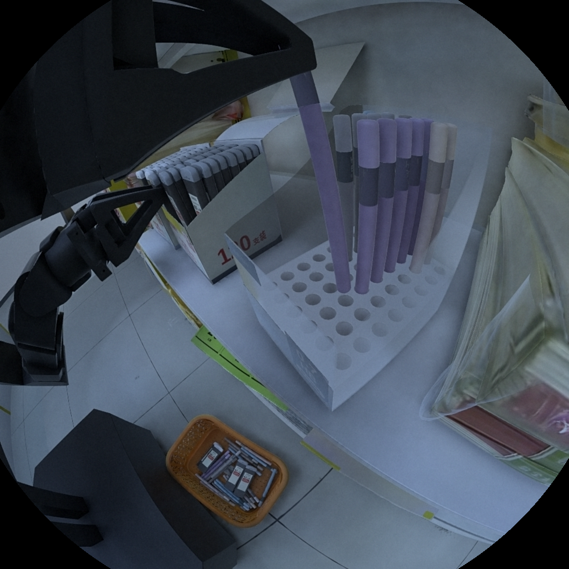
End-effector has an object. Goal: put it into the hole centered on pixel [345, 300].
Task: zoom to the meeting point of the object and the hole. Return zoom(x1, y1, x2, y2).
zoom(280, 220, 380, 320)
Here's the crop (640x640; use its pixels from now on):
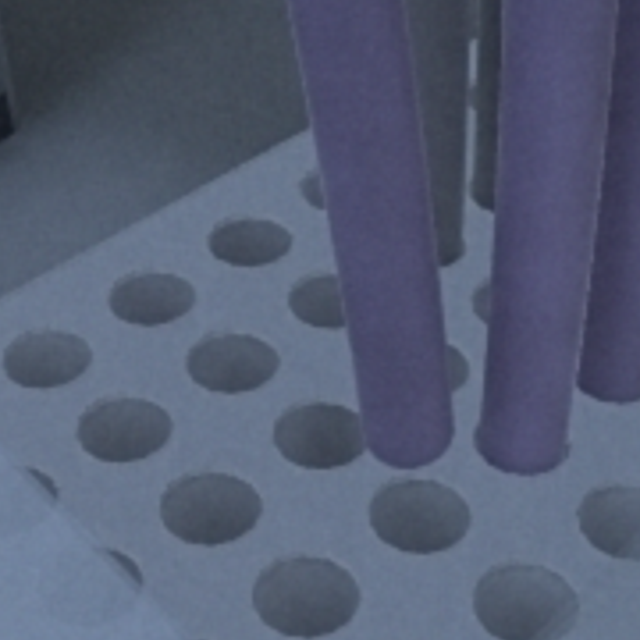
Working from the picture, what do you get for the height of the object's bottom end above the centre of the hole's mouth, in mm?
3 mm
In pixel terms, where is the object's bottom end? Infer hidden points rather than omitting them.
(410, 442)
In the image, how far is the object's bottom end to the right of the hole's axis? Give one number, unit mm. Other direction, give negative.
-1
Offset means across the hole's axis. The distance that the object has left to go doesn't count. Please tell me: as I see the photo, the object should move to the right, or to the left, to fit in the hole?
To the right
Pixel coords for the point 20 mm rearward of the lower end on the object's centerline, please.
(388, 270)
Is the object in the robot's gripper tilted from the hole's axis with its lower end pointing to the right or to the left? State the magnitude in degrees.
Right, 6 deg
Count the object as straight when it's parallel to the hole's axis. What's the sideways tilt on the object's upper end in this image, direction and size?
Left, 6°
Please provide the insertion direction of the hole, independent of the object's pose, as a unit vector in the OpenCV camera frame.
[0.16, 0.70, 0.70]
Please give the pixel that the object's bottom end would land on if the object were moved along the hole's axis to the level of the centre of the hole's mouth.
(409, 466)
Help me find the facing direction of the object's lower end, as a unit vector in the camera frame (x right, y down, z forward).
[0.26, 0.73, 0.64]
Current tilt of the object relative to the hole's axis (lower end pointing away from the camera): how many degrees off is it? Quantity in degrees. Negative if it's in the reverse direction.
-3
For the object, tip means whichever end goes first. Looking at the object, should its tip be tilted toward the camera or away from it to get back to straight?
away
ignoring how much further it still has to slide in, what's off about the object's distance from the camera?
it's too far
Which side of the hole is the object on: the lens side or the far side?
the far side
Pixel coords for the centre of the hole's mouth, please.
(420, 512)
